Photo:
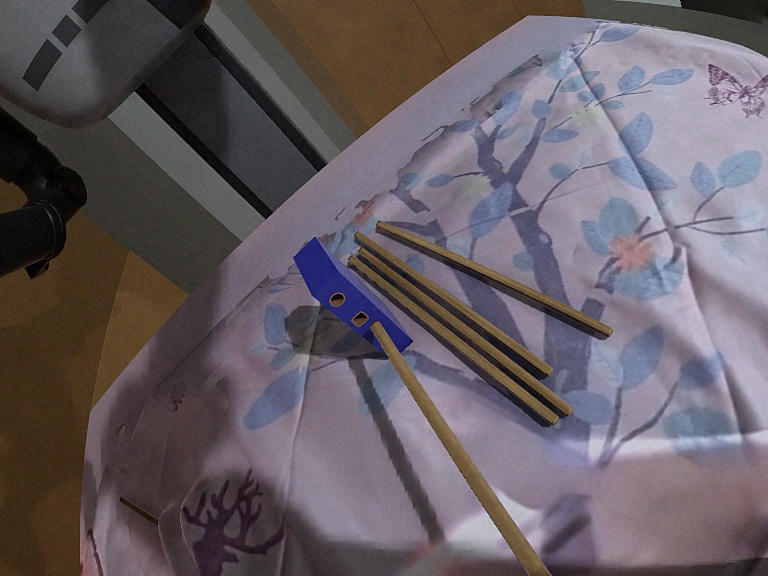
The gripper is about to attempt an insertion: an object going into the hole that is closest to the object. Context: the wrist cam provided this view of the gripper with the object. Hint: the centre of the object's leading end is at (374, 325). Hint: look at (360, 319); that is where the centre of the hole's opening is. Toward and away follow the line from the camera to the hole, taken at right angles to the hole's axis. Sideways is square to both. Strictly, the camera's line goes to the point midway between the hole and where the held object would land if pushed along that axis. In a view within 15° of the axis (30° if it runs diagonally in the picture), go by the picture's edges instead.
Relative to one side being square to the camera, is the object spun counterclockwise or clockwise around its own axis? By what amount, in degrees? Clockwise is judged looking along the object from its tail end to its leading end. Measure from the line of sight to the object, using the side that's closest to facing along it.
Unclear from this view: probably between 11 deg clockwise and 19 deg counterclockwise. I'd look again from closer, or from another side.
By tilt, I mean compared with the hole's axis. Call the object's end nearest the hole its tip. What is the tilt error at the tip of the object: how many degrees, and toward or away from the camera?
4° away from the camera
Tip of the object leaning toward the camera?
No
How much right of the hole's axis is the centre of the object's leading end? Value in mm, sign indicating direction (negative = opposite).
5
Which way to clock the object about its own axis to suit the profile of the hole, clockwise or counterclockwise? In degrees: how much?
Unclear from this view: probably between 1 deg counterclockwise and 31 deg counterclockwise. A closer look or another angle would help.
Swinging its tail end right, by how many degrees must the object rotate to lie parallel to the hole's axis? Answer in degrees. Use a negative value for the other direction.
1
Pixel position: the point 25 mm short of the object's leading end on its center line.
(392, 353)
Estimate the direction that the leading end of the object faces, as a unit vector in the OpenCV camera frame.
[-0.36, -0.47, 0.81]
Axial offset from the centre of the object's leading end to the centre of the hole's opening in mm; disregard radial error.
10 mm
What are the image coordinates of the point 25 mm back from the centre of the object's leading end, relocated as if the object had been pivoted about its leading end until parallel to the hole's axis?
(395, 354)
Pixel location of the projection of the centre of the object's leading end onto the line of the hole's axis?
(366, 329)
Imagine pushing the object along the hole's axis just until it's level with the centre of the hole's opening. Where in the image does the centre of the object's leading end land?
(367, 314)
